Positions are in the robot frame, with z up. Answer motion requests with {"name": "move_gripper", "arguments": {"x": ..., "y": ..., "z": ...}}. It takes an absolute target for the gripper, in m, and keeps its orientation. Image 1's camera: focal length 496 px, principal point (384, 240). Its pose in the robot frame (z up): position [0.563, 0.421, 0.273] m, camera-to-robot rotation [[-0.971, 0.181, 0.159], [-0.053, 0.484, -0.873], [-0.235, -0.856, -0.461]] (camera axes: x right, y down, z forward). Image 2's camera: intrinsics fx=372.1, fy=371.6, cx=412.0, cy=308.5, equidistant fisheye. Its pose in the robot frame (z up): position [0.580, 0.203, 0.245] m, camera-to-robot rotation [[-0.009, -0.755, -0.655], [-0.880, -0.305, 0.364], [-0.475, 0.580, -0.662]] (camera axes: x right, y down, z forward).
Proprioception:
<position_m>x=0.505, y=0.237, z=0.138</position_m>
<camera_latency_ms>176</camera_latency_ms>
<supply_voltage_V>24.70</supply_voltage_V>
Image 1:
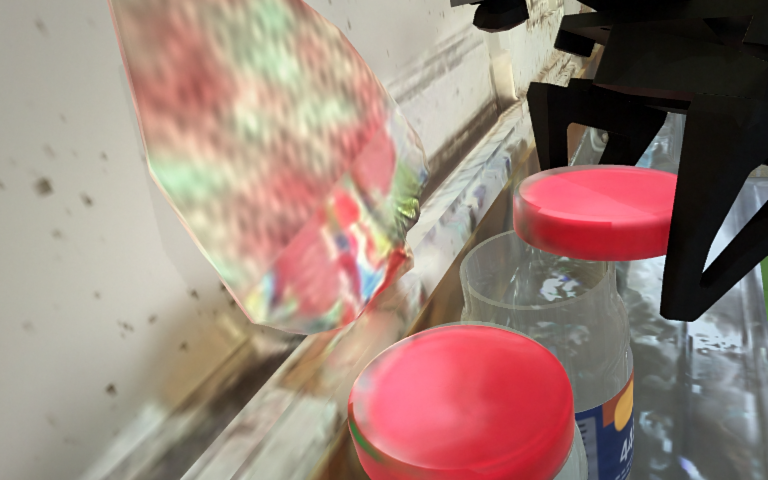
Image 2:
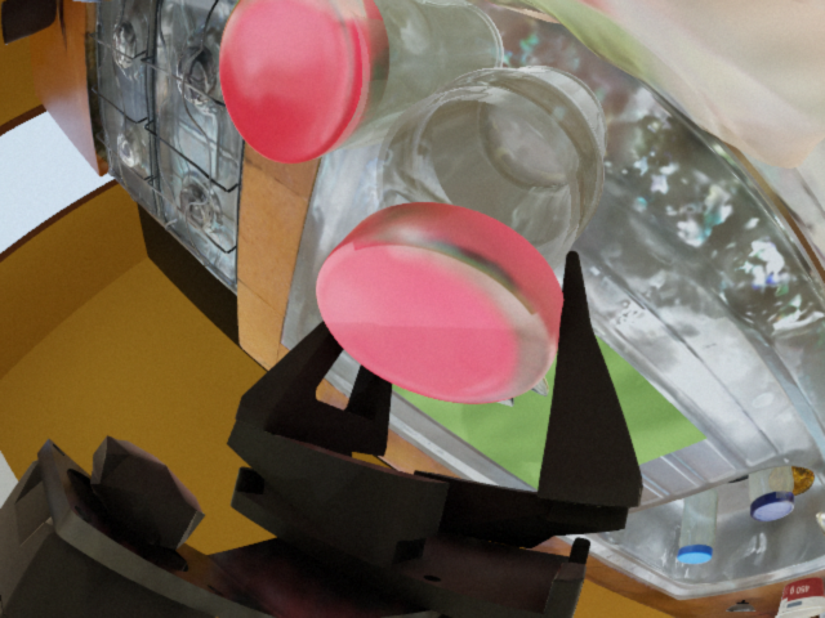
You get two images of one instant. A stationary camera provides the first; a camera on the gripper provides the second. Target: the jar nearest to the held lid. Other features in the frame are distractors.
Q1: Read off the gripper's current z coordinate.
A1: 0.138 m
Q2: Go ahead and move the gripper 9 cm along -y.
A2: {"name": "move_gripper", "arguments": {"x": 0.505, "y": 0.147, "z": 0.138}}
